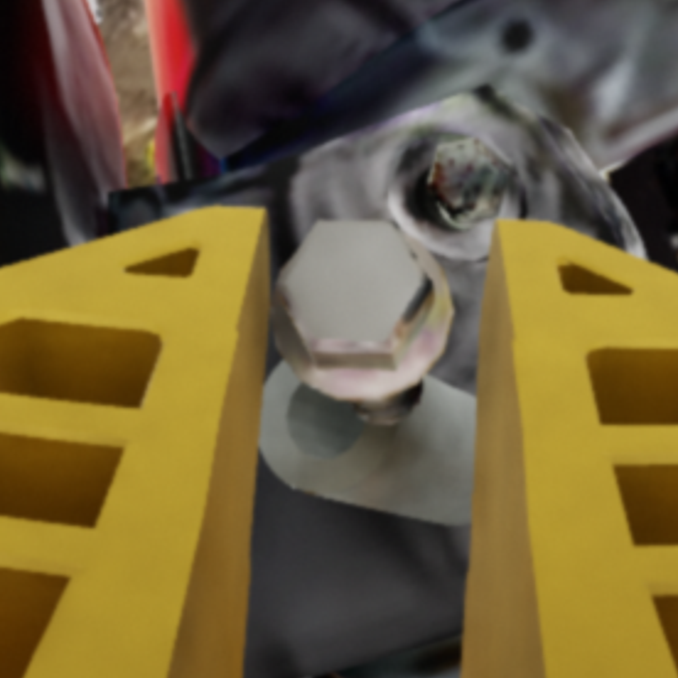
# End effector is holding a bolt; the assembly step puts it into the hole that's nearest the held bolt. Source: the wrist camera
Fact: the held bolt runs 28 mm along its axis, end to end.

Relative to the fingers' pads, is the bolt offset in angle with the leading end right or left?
Right

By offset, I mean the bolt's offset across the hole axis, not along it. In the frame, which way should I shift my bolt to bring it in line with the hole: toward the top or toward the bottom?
bottom

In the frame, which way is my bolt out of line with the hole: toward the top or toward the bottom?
top

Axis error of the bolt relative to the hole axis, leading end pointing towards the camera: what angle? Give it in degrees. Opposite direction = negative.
-18

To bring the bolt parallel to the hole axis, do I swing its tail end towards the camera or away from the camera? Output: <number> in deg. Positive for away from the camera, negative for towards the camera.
18

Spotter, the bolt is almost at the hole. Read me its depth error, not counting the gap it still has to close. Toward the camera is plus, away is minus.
+5.7 mm

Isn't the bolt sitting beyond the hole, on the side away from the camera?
No

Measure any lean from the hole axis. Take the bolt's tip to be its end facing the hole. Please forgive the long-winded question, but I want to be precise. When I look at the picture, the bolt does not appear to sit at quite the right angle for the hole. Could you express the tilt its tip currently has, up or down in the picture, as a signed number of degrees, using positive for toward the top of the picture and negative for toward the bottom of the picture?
-12°

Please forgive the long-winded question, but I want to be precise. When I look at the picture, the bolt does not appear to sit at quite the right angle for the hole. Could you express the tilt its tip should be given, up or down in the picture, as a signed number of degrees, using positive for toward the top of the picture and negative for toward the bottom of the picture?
+12°

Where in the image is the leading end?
[384, 389]

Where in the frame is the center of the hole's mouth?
[325, 415]

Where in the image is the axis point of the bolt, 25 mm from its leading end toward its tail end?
[359, 298]

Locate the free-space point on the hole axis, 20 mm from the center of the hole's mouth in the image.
[209, 370]

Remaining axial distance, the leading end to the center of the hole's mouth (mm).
1.9 mm

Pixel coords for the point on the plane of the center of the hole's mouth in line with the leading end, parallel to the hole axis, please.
[393, 393]
